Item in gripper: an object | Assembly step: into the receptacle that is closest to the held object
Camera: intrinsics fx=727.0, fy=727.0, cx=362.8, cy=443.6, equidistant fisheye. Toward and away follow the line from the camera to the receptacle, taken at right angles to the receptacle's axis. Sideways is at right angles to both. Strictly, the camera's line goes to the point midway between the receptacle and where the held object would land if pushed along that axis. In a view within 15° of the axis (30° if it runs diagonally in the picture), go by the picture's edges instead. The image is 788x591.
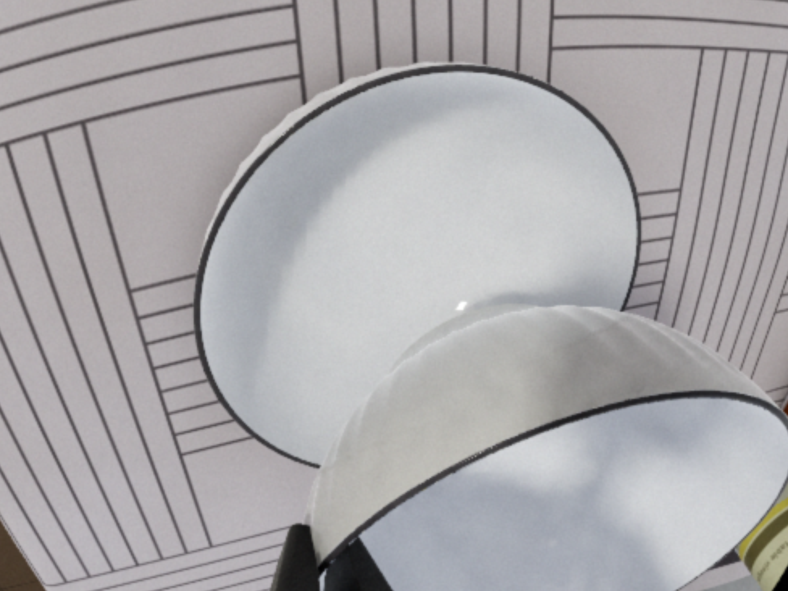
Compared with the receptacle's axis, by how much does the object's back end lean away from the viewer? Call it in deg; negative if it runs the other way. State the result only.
6.2

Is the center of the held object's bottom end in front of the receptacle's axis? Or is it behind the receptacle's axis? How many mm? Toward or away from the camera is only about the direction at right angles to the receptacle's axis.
behind, 24.2 mm

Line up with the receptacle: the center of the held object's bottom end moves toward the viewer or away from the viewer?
toward

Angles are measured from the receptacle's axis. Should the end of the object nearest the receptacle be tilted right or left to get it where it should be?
left

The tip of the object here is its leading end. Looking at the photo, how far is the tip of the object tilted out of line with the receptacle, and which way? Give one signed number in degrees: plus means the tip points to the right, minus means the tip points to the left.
7.4°

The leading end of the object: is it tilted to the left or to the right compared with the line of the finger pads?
left

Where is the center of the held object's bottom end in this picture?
[483, 382]

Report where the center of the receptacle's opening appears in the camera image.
[438, 301]

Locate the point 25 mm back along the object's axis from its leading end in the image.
[516, 460]

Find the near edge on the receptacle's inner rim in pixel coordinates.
[311, 119]

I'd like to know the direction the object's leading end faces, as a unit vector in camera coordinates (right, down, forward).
[-0.22, -0.78, 0.58]

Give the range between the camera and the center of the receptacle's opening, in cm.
17.6 cm

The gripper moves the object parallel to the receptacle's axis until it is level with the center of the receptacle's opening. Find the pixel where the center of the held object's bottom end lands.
[471, 365]
